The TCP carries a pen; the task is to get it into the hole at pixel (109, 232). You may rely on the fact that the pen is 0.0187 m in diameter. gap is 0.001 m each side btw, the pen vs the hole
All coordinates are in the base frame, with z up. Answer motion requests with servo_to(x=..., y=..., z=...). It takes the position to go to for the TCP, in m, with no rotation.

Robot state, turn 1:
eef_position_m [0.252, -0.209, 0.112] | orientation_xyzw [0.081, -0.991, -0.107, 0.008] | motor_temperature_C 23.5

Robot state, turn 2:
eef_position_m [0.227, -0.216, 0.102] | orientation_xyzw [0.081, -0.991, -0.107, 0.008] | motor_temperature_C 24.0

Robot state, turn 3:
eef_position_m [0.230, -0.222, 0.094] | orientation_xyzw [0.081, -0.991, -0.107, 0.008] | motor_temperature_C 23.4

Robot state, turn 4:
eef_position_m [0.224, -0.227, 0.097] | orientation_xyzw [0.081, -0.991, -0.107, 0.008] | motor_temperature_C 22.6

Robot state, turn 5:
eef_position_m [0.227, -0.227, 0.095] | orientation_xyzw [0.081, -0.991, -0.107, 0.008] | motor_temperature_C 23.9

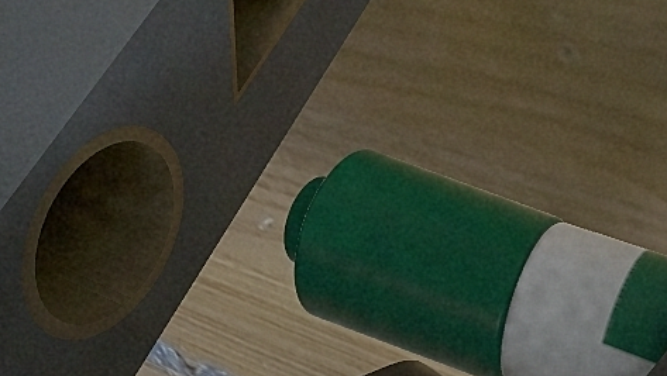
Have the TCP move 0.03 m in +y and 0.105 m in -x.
servo_to(x=0.122, y=-0.197, z=0.095)
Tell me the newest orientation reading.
[0.081, -0.991, -0.107, 0.008]
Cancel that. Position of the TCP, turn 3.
[0.230, -0.222, 0.094]
